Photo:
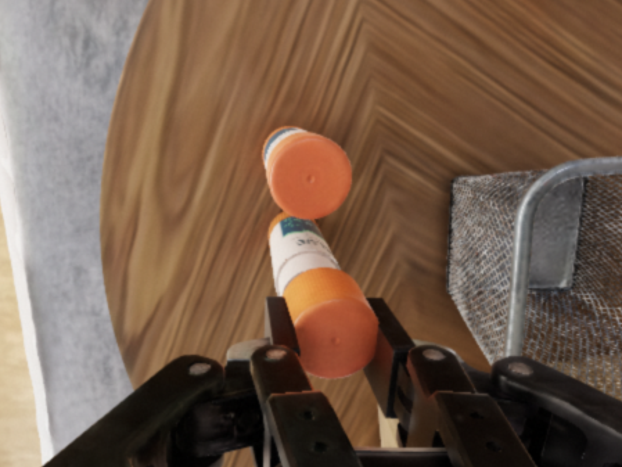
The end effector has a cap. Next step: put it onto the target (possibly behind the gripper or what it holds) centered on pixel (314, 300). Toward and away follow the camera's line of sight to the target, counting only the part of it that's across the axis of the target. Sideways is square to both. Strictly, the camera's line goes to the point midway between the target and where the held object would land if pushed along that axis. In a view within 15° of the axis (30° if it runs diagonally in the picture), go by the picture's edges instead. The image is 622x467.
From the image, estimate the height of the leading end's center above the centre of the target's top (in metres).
0.0126 m

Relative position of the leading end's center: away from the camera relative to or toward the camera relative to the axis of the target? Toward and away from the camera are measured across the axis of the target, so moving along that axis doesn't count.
Toward

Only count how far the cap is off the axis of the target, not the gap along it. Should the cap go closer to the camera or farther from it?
Farther

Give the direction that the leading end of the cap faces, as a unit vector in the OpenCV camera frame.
[-0.03, -0.37, 0.93]

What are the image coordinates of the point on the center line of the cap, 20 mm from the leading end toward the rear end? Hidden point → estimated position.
(332, 333)

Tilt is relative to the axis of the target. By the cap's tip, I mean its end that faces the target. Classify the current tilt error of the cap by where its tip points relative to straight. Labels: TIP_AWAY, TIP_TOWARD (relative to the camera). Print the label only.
TIP_TOWARD

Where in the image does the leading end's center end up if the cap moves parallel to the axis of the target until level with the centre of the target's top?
(316, 292)

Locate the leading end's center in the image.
(321, 305)

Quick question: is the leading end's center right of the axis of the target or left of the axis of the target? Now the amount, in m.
Right, 0.0016 m

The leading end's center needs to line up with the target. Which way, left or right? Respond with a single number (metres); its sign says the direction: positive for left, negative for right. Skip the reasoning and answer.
0.0016

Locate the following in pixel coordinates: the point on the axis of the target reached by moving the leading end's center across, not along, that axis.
(318, 313)

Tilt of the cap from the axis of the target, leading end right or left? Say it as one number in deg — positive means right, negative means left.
-1.0

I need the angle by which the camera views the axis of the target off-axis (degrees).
22.2°
